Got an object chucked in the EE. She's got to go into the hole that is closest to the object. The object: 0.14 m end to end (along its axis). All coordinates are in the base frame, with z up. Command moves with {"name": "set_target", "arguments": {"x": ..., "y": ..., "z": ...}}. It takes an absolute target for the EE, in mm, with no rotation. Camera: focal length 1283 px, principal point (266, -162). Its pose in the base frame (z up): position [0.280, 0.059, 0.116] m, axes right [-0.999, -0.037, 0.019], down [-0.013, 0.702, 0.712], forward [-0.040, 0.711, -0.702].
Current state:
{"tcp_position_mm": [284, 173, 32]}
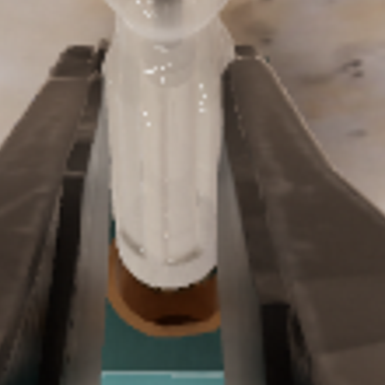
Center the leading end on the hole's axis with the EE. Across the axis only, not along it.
{"name": "set_target", "arguments": {"x": 283, "y": 173, "z": 34}}
